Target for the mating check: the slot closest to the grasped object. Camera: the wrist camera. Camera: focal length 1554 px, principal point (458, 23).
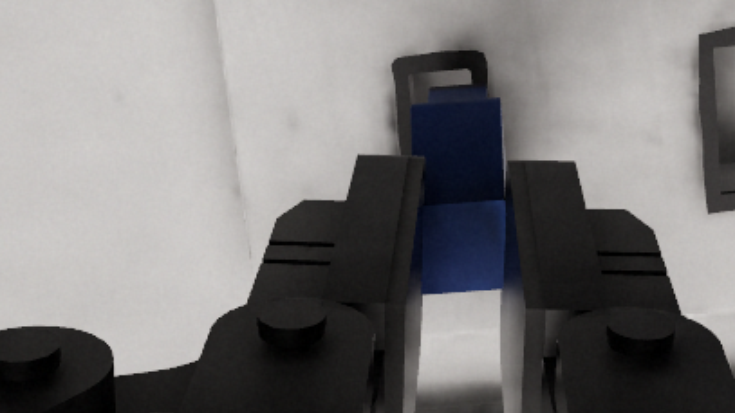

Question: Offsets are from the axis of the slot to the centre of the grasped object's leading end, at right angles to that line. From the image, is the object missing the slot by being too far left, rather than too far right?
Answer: No
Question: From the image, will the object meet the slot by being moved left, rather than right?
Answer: Yes
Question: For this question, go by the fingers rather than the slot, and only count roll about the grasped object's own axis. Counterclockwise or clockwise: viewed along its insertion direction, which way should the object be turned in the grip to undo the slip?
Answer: It should be turned clockwise in the grip.
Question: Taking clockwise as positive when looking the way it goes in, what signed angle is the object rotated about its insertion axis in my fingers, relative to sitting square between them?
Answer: -6°
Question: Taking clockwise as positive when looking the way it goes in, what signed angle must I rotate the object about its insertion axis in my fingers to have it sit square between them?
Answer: 6°
